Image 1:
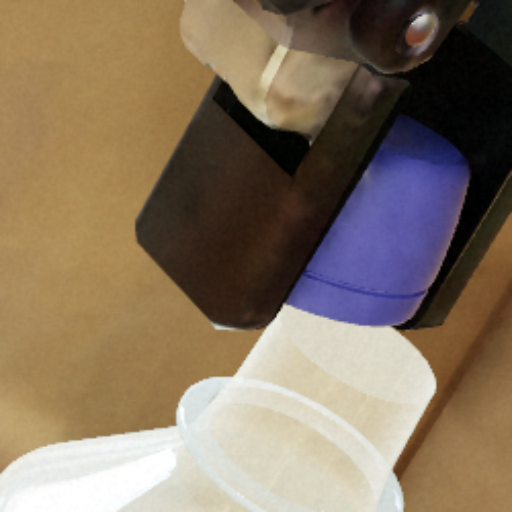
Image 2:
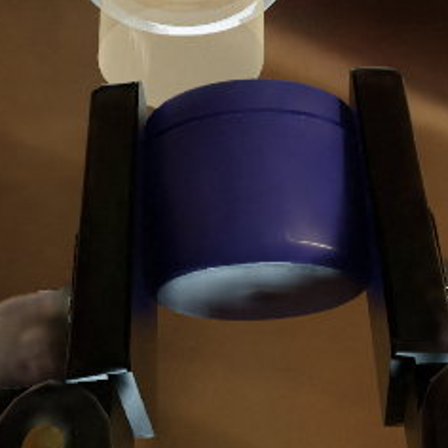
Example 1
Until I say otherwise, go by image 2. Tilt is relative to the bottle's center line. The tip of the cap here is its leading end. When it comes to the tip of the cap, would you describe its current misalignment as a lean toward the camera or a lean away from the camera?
Toward
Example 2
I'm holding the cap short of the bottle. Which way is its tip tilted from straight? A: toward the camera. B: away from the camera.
A
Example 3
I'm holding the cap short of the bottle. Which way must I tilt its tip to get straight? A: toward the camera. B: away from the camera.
B
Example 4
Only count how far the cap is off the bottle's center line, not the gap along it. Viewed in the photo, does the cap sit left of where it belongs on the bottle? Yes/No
No
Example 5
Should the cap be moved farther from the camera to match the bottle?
No
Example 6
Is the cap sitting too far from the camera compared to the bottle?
Yes
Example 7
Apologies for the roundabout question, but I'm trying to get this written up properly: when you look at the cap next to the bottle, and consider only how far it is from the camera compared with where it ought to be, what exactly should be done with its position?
Move it closer to the camera
